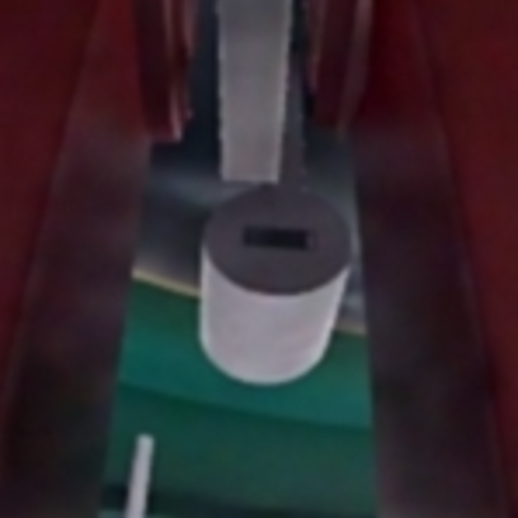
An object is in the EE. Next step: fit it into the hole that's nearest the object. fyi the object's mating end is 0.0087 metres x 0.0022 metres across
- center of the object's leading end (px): [250, 176]
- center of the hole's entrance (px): [279, 238]
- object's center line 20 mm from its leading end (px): [254, 84]
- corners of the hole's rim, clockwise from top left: [247, 226], [311, 231], [311, 249], [245, 244]
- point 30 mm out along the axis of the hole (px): [297, 109]
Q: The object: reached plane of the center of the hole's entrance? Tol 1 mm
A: no
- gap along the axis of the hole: 12.6 mm
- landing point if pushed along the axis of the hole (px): [245, 224]
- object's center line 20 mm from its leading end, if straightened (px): [258, 81]
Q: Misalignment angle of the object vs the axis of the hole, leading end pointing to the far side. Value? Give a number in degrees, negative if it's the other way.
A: 2
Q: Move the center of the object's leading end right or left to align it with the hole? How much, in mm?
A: right, 5.6 mm
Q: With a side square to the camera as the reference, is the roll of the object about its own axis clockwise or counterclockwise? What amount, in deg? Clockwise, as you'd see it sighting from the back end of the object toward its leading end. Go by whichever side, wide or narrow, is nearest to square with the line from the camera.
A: clockwise, 1°
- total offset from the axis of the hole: 6.0 mm
